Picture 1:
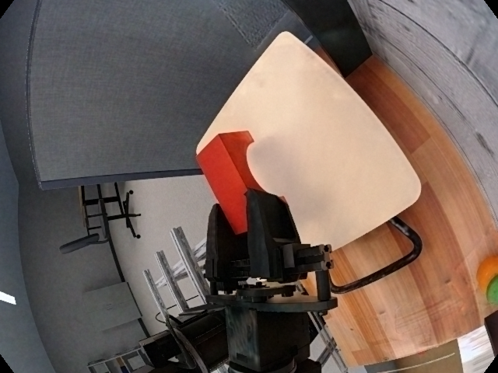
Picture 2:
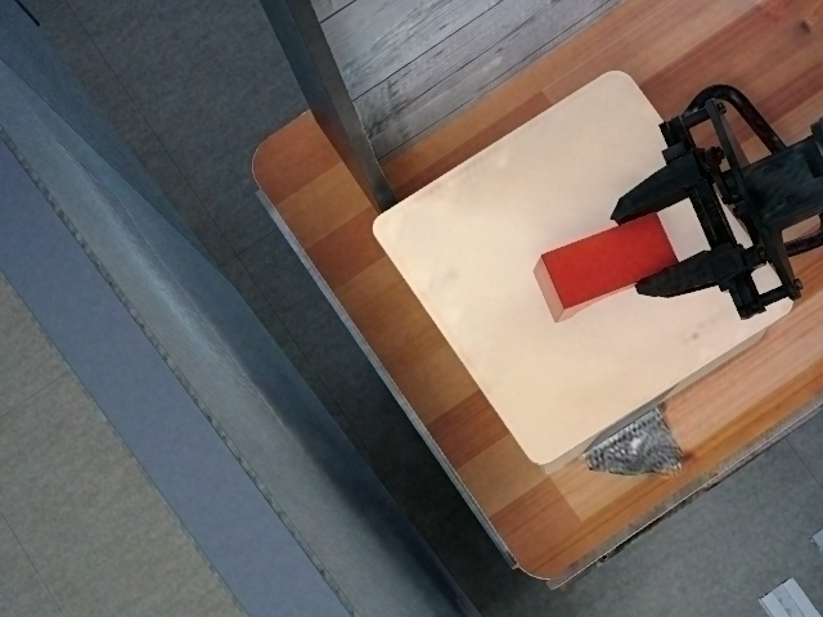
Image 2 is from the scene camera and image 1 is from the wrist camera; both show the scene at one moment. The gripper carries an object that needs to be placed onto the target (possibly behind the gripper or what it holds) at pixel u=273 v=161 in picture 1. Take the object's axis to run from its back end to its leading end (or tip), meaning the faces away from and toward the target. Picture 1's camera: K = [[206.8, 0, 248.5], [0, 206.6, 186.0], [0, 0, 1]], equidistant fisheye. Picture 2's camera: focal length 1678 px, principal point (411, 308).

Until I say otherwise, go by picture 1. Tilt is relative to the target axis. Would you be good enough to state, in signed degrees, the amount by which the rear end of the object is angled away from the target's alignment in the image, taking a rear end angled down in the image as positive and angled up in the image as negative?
+10°
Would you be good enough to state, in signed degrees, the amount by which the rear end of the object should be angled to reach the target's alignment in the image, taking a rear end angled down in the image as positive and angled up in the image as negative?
-10°
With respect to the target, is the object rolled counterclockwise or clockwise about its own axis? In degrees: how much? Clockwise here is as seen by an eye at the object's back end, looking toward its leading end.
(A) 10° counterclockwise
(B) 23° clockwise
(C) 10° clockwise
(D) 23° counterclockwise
C
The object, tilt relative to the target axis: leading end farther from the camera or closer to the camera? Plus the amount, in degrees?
farther, 4°
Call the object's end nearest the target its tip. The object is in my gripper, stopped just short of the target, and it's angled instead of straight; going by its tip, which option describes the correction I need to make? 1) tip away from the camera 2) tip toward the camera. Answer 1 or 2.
2
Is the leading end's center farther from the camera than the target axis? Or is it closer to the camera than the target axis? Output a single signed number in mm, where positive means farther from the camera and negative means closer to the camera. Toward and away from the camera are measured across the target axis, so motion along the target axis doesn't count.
8.6
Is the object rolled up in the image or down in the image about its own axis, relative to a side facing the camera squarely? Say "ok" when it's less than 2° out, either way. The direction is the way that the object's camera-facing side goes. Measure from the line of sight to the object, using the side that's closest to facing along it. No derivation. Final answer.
up
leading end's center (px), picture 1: (255, 176)
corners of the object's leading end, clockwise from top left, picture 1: (225, 149), (248, 129), (290, 207), (261, 218)
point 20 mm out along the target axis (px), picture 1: (255, 161)
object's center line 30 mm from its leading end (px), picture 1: (227, 187)
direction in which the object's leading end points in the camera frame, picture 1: [0.60, -0.27, 0.75]
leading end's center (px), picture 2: (599, 276)
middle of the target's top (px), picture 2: (578, 263)
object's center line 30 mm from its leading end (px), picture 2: (611, 259)
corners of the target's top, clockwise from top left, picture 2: (365, 222), (626, 57), (799, 305), (529, 478)
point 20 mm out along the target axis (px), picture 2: (578, 254)
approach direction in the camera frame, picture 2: [0.10, 0.18, 0.98]
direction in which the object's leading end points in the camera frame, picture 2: [-0.08, 0.24, 0.97]
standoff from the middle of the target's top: 11.0 mm
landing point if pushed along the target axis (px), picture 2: (599, 280)
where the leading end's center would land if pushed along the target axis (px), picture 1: (264, 175)
